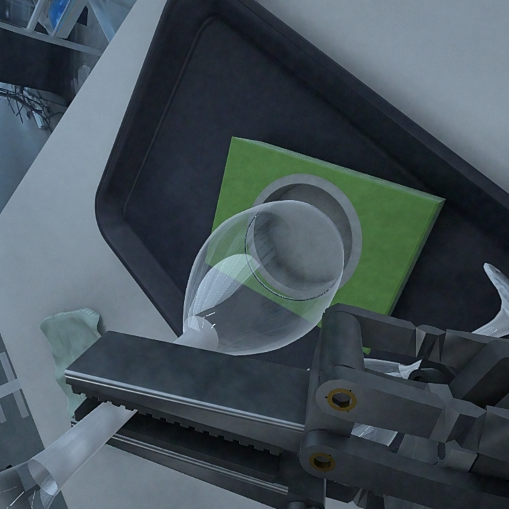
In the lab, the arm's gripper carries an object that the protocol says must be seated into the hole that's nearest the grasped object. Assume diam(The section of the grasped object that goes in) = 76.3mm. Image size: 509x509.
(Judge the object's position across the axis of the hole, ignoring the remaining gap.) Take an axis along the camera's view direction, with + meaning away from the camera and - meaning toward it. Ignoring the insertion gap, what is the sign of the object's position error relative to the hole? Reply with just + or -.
-
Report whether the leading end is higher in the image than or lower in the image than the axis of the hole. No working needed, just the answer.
lower
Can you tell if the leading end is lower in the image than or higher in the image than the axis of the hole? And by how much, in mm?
7.6 mm lower
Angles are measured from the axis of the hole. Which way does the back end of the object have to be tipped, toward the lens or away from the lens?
Away from the lens
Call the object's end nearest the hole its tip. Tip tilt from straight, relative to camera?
4.3° away from the camera.
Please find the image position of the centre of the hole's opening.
x=298, y=238
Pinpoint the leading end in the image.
x=291, y=252
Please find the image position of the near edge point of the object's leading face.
x=340, y=234
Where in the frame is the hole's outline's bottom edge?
x=316, y=289
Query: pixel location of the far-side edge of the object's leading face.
x=250, y=267
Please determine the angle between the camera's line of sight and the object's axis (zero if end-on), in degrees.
26.9
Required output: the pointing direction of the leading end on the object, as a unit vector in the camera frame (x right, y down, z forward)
[0.43, -0.31, 0.85]
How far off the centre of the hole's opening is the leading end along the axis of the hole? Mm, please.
20.8 mm
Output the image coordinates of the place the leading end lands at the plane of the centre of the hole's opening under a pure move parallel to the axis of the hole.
x=304, y=247
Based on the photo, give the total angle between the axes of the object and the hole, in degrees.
10.0
